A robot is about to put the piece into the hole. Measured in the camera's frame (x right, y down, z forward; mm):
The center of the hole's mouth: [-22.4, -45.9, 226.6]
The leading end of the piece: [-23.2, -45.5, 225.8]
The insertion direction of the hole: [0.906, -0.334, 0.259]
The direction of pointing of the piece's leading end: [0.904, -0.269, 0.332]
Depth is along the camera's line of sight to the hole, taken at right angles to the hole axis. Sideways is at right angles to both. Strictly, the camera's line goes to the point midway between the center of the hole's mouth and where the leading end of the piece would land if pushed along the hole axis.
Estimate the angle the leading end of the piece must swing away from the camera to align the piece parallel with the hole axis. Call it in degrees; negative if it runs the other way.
-4
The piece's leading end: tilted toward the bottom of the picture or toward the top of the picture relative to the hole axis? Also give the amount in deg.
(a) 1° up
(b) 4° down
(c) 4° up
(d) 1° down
b
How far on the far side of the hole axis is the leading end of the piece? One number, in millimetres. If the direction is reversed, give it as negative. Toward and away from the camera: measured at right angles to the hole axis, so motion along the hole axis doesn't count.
-1
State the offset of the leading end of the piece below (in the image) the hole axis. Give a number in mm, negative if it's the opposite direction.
0
